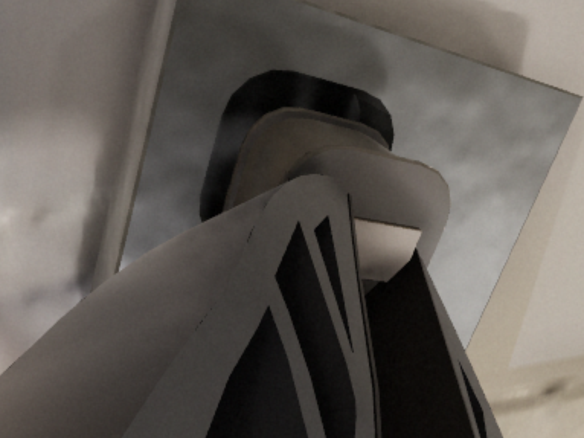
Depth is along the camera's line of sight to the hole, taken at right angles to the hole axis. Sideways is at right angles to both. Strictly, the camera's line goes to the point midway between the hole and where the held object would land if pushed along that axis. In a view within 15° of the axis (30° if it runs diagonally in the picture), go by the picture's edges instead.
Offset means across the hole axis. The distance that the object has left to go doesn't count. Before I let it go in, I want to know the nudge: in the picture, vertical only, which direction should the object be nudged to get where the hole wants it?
Up
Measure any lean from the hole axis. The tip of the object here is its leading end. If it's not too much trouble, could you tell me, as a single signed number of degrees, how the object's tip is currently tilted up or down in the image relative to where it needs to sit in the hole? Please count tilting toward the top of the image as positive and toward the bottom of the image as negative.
+2°
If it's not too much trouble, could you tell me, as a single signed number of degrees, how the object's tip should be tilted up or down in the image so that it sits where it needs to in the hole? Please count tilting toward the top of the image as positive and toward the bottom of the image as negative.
-2°
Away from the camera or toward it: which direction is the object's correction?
Toward the camera.
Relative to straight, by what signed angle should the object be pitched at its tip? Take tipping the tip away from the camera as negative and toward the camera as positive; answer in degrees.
+2°
